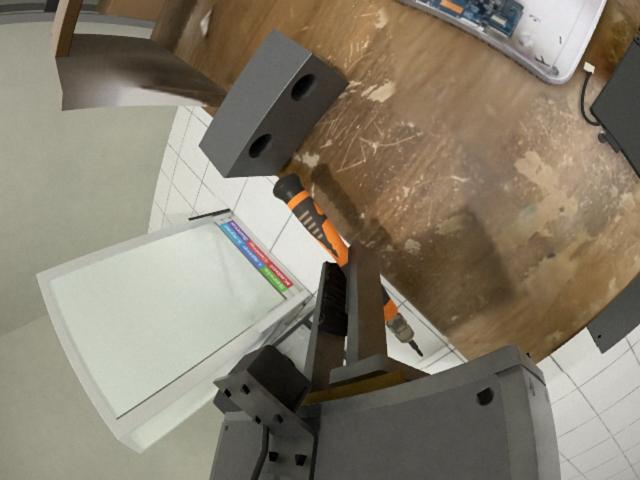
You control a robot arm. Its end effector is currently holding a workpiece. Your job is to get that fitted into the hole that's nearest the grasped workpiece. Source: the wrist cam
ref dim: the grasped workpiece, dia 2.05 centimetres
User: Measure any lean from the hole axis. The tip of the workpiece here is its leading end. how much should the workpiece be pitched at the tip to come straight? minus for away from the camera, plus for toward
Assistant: -8°

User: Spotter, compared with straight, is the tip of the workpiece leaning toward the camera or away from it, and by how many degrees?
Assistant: Toward the camera, 8°

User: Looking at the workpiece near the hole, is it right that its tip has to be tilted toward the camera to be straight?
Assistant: No

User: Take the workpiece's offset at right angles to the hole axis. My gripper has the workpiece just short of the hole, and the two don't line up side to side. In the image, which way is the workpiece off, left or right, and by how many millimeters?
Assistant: Left, 5.3 mm

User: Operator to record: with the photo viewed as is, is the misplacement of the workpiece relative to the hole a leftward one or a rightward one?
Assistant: Leftward

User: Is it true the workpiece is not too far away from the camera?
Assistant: Yes
